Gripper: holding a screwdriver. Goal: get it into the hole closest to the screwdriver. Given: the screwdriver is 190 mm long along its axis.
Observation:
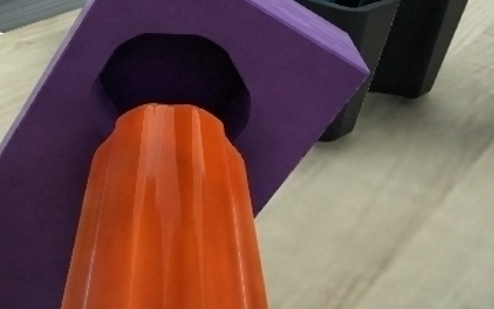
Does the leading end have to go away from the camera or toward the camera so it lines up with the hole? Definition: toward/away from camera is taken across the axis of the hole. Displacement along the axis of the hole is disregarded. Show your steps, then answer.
Leading end at x=168, y=159, hole at x=169, y=105
Gap along the axis ≈ 6.7 mm
Pushed straight in, it lands at x=169, y=142
Its miss has a component of 37.5 px away from the camera
Scale that way ≈ 4.36 px/mm
Offset = 37.5 / 4.36 = 8.6 mm
=> Toward
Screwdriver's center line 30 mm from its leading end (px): x=166, y=252
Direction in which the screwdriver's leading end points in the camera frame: [0.04, -0.36, 0.93]
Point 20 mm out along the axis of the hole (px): x=167, y=154
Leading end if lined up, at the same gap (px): x=168, y=120
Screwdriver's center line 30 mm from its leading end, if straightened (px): x=164, y=252
